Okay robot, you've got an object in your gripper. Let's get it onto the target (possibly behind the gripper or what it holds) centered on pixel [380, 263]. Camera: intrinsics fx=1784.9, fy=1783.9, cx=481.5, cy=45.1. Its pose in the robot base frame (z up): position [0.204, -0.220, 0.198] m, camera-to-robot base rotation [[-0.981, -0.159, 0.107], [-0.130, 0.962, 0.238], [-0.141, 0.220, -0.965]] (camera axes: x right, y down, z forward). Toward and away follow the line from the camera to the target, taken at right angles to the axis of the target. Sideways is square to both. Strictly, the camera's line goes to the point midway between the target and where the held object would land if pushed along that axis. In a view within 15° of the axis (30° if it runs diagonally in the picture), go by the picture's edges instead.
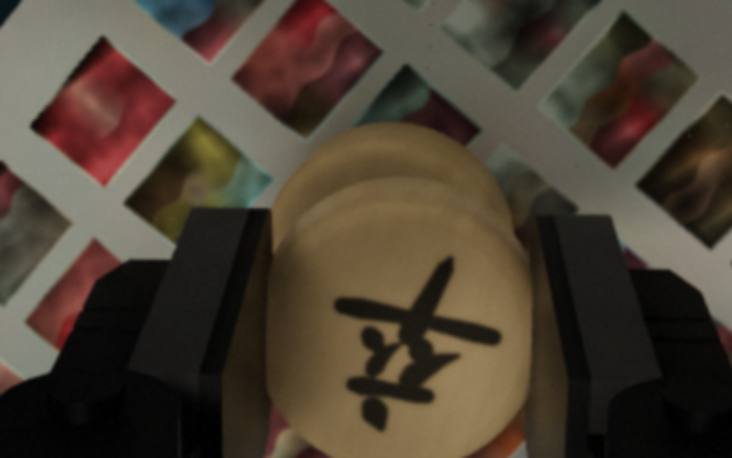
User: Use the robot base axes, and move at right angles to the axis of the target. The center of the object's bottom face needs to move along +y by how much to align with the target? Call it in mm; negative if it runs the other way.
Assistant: 2
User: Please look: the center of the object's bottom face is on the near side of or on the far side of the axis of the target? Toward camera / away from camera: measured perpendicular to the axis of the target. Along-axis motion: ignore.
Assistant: Near side
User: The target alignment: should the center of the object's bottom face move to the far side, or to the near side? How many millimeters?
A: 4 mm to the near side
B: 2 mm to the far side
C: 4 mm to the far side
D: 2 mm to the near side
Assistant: C
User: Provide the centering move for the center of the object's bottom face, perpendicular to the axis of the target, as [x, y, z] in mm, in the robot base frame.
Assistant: [4.8, 2.4, 0.0]
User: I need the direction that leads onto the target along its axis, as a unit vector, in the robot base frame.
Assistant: [0.00, 0.00, -1.00]
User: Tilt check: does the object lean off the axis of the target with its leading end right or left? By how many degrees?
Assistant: Left, 8 deg
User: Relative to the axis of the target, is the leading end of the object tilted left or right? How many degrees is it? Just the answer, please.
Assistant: Left, 8 deg
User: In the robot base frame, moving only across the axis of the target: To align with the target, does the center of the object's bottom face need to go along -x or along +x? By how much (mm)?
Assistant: +x, 5 mm
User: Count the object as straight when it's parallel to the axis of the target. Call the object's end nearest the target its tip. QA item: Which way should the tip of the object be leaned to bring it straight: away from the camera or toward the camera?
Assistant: The tip should be leaned 7° toward the camera.
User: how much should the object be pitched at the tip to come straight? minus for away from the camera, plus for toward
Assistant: +7°
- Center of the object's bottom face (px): (400, 305)
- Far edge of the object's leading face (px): (339, 421)
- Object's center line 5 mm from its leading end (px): (399, 323)
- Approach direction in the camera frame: [0.14, -0.22, 0.97]
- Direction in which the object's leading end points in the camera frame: [-0.03, -0.18, 0.98]
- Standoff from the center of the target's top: 16 mm
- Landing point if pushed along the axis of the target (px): (429, 249)
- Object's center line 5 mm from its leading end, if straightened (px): (390, 325)
